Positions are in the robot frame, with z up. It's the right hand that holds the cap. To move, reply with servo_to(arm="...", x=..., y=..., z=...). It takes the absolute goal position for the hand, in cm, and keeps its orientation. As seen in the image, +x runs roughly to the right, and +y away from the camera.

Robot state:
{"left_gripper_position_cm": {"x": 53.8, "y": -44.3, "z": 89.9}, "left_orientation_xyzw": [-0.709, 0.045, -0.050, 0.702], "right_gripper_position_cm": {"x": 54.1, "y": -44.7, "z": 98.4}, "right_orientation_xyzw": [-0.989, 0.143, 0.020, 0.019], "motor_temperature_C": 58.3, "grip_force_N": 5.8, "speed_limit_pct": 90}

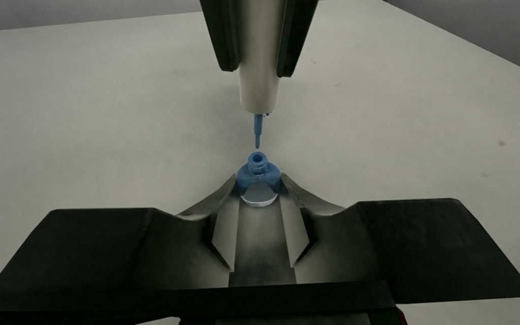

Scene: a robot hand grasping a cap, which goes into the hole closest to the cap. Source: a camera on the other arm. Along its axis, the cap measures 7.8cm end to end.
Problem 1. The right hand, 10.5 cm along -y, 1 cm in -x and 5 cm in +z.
servo_to(arm="right", x=53.1, y=-55.2, z=103.4)
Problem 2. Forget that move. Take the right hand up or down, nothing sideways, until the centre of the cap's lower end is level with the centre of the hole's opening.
servo_to(arm="right", x=54.1, y=-44.7, z=97.8)
